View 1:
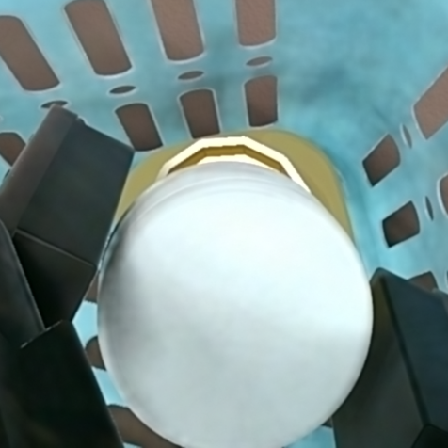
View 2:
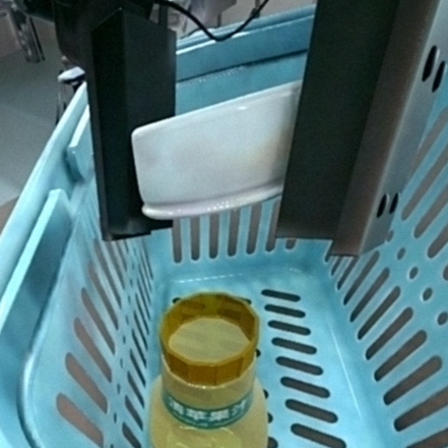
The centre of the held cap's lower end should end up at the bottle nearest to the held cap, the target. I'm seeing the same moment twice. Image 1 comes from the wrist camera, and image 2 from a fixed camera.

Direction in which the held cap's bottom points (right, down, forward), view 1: [-0.04, 0.04, 1.00]

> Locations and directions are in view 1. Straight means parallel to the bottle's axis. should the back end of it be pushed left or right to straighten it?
left
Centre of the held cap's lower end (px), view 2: [217, 194]
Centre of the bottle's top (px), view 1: [228, 221]
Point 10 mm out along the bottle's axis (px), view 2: [208, 303]
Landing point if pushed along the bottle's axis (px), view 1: [231, 297]
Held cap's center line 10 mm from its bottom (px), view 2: [215, 146]
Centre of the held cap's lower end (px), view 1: [225, 288]
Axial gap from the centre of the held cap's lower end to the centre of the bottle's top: 34.7 mm
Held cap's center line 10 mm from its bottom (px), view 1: [231, 304]

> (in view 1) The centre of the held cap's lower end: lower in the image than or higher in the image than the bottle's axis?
Lower

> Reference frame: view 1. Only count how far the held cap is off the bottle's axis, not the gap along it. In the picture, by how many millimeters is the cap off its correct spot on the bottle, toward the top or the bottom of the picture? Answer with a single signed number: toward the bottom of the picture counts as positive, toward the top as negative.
+13.8 mm
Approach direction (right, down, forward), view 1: [0.07, 0.32, 0.94]
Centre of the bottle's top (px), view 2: [207, 325]
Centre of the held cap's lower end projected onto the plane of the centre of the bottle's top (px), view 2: [212, 296]

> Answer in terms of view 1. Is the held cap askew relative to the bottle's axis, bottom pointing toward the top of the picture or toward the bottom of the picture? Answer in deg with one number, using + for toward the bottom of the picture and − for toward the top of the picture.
-16

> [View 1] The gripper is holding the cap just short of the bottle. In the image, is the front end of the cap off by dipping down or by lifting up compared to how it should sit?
up

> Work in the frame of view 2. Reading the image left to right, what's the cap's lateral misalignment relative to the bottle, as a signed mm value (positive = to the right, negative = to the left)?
+1.2 mm

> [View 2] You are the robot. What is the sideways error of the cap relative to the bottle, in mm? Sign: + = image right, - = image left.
+1.2 mm
